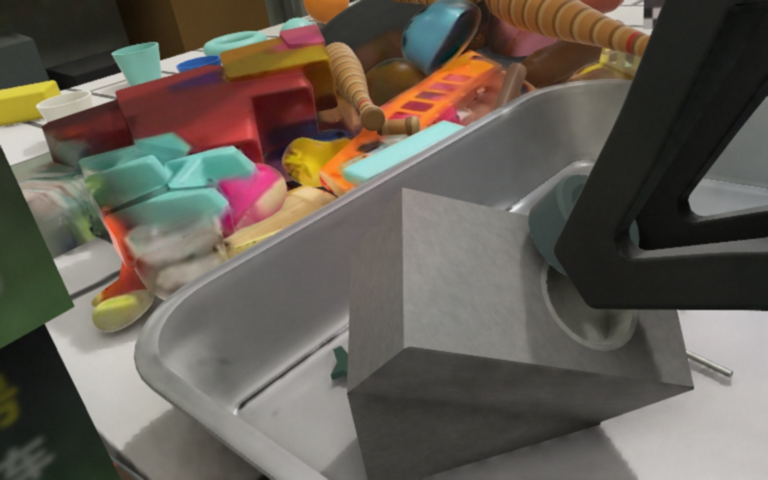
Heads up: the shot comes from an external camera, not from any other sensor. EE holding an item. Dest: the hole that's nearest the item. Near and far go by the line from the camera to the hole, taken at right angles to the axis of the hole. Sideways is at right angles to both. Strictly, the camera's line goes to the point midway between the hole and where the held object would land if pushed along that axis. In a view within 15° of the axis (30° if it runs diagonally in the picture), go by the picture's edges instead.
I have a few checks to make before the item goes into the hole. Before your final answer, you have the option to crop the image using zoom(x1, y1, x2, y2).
zoom(450, 80, 720, 350)
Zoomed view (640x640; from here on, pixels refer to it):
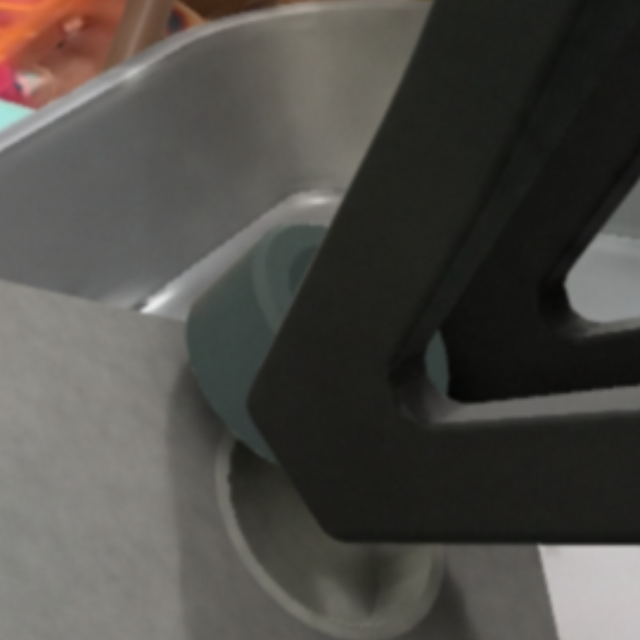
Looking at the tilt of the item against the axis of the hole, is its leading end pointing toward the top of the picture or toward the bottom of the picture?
Down
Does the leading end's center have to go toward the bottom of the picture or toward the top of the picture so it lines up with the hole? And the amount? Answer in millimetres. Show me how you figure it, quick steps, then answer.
Leading end at [276, 382], hole at [332, 510]
Gap along the axis ≈ 2.7 mm
Pushed straight in, it lands at [258, 395]
Its miss has a component of 136.2 px toward the top of the picture
Scale that way ≈ 11.12 px/mm
Offset = 136.2 / 11.12 = 12.2 mm
Answer: Down, 12.2 mm
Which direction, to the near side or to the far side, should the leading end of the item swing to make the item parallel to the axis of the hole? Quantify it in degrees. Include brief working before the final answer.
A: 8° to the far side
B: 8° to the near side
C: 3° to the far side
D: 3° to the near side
Leading end at [276, 382]
10 mm back along its center line: [350, 320]
If it were straight, that would be at [345, 331]
The difference has a component of 11.3 px to the far side
At about 7.85 px/mm, that's 11.3 / 7.85 = 1.4 mm
Its back end leans asin(1.4 / 10) = 8° that way, so its leading end points to the near side
Answer: A
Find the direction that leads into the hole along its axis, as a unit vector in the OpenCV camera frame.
[-0.37, 0.44, 0.82]
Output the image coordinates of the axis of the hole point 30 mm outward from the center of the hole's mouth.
[579, 361]
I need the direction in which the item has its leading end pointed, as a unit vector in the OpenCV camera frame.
[-0.45, 0.54, 0.72]
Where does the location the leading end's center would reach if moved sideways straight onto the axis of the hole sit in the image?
[351, 498]
